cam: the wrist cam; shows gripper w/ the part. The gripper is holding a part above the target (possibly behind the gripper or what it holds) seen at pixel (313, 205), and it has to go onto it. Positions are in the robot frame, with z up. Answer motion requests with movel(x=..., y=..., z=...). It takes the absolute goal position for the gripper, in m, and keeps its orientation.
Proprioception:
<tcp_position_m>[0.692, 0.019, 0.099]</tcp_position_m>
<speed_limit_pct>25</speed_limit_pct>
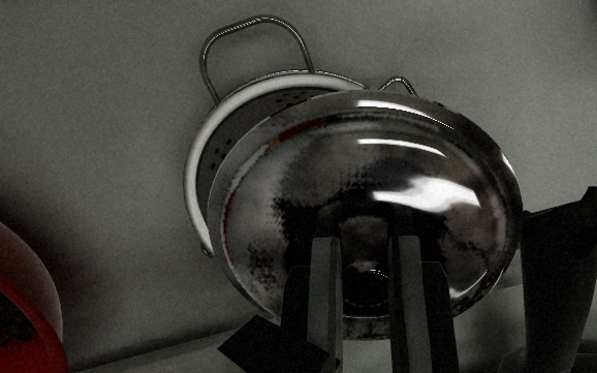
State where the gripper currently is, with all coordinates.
[0.692, 0.019, 0.099]
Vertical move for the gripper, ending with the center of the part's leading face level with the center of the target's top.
movel(x=0.692, y=0.019, z=0.058)
